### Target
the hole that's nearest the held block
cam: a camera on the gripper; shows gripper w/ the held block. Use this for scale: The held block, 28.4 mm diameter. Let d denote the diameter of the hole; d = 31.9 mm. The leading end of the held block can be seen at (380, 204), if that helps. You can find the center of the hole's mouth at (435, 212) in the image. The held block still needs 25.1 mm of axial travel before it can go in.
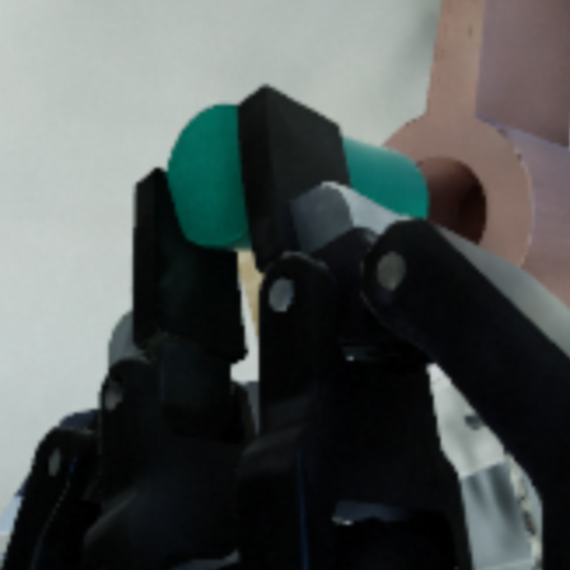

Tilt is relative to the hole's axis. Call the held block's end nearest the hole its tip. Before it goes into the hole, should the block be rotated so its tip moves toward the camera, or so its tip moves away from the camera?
It should be rotated so its tip moves toward the camera.
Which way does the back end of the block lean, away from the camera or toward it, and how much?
Toward the camera, 7 degrees.
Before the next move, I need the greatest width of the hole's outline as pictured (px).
115 px
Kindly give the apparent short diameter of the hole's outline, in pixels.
97 px
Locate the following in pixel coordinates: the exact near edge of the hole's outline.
(486, 221)
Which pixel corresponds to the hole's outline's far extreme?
(390, 204)
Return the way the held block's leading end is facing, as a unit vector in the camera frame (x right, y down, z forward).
[0.62, 0.16, 0.76]
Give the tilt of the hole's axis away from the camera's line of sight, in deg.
35°
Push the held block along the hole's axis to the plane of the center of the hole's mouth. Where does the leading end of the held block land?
(436, 214)
